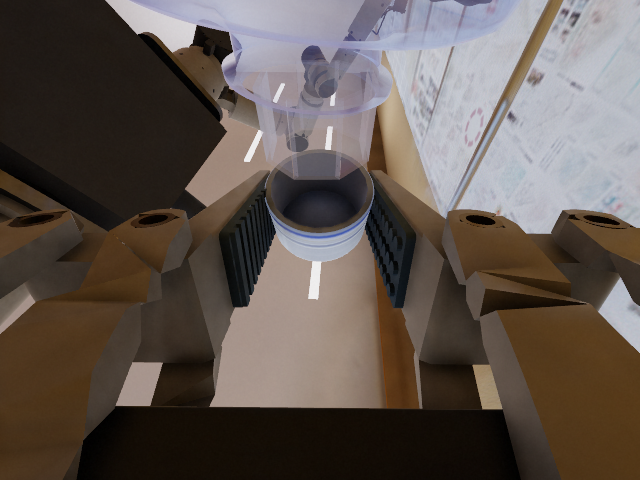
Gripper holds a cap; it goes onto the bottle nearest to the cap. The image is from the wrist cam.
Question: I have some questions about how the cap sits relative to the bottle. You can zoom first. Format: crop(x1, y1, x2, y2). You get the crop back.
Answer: crop(220, 90, 440, 310)
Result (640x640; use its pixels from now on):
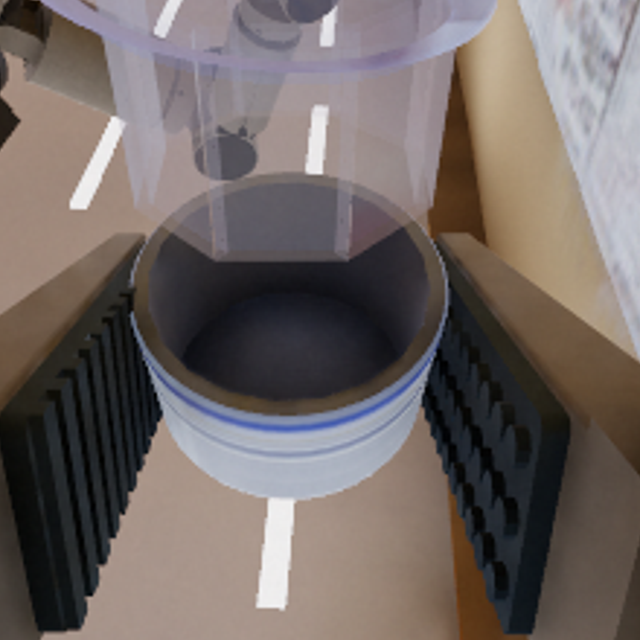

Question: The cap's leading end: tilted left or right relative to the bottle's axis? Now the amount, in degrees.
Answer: 0.2° left

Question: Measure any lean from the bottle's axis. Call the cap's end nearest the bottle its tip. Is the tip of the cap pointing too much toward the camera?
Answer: Yes

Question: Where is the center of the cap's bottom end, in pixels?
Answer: (288, 281)

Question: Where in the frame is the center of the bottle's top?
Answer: (285, 176)

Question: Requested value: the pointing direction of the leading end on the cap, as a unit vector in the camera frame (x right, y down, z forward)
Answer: [-0.01, -0.49, -0.87]

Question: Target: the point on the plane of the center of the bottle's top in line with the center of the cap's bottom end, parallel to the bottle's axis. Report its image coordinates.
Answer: (286, 177)
